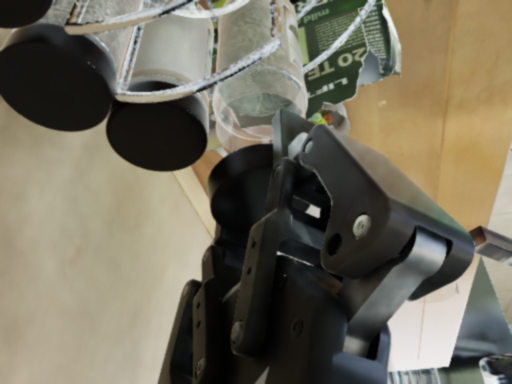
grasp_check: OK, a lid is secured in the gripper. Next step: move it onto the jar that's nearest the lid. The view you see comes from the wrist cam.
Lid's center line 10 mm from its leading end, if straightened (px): [258, 199]

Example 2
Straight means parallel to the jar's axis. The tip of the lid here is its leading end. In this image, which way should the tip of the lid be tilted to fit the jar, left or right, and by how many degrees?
Right, 10 degrees
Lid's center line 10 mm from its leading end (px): [262, 198]

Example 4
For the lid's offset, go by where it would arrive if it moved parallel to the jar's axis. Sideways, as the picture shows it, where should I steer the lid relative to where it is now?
Further right

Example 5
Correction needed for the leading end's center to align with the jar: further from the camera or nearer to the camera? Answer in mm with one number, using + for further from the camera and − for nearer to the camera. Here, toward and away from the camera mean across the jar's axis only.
-13

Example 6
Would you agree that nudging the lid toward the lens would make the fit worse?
No
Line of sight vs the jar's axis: 40°
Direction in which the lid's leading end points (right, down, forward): [-0.18, -0.74, 0.65]

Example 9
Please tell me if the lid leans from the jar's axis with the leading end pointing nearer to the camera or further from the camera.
Further
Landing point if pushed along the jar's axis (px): [256, 129]
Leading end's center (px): [258, 181]
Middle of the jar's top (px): [260, 107]
